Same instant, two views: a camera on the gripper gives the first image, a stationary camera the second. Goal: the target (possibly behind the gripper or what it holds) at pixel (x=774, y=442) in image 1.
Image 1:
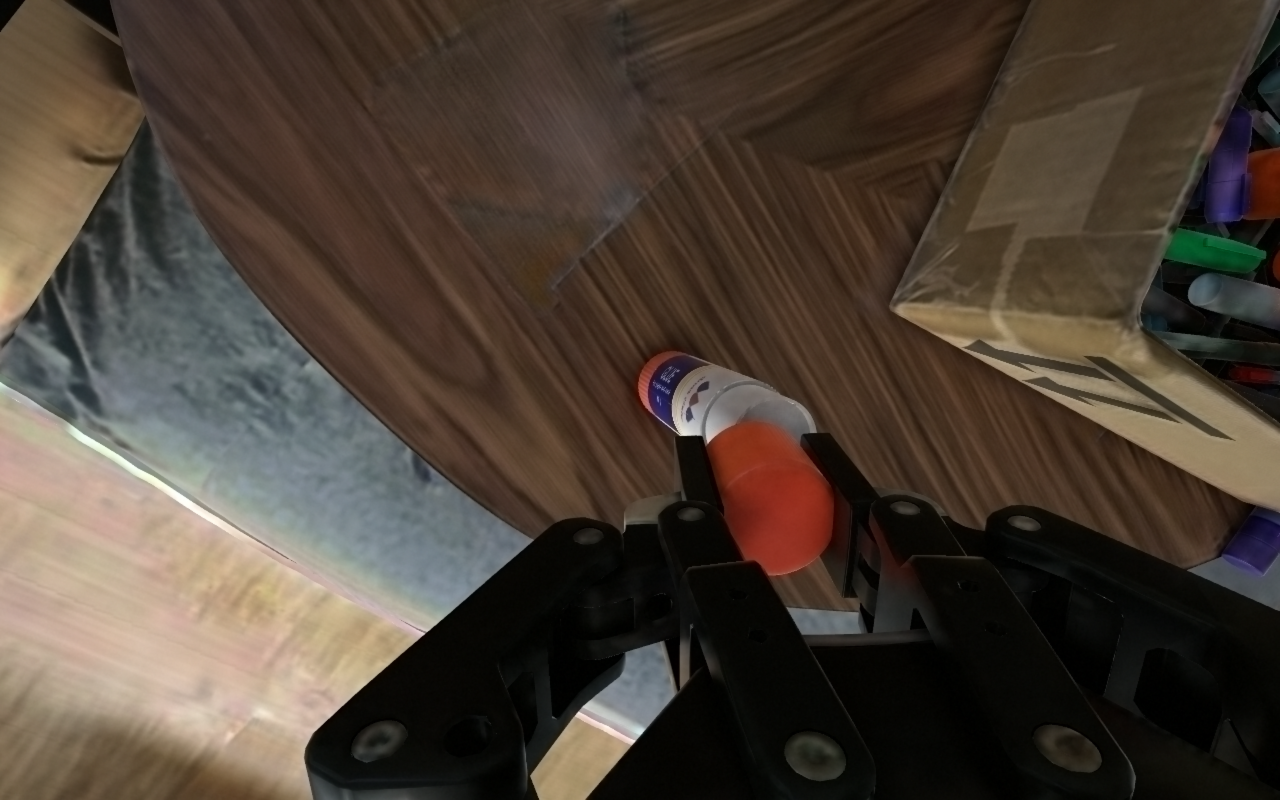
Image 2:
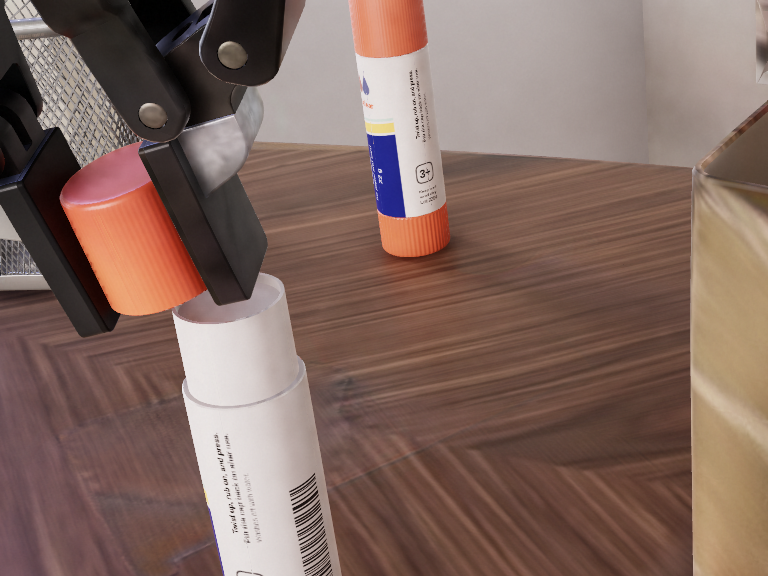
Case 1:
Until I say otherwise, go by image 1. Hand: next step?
Tilt the gripped cap's rear end 9.9 deg right and 6.1 deg up in the image, pivoting on its leading end. Shift the gripped cap 9 mm right and 5 mm up in the image. Then push it straight on.
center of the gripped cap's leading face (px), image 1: (751, 473)
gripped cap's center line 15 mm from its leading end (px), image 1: (764, 499)
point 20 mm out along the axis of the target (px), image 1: (810, 463)
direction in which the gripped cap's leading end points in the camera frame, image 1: [-0.05, -0.28, 0.96]
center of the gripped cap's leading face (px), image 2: (171, 277)
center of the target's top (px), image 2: (227, 297)
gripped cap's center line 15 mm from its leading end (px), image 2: (142, 215)
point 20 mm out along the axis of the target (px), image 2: (210, 209)
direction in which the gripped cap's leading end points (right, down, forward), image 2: [0.31, 0.82, 0.48]
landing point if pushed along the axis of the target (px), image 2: (178, 310)
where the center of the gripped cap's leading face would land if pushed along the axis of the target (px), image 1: (739, 465)

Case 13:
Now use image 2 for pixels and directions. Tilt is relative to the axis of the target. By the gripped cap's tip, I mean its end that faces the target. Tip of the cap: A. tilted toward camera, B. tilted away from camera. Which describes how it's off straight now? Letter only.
B
